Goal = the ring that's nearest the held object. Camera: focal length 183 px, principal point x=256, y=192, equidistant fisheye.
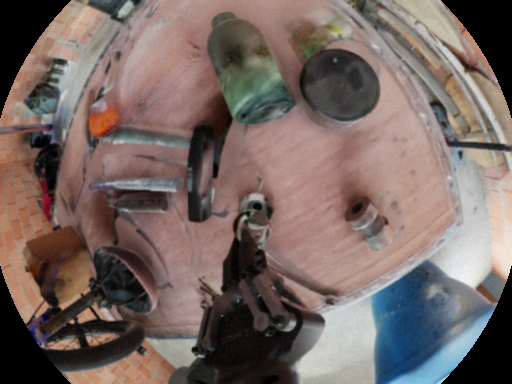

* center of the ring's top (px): x=255, y=212
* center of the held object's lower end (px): x=253, y=226
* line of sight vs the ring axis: 23.0°
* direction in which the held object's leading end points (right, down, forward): [0.27, -0.10, 0.96]
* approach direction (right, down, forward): [0.25, -0.19, 0.95]
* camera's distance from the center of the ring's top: 19.0 cm
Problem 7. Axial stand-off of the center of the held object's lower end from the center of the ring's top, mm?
Can't tell exactly at this size: probably 0 to 13 mm. A closer look would settle it.
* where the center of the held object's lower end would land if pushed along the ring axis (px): x=255, y=225
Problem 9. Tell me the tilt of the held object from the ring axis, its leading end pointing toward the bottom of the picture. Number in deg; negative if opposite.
5.1
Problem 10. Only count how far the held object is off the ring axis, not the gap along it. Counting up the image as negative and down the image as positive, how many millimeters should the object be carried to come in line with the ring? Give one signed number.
-14 mm
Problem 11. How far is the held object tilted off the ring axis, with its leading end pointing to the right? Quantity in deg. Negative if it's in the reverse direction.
0.9
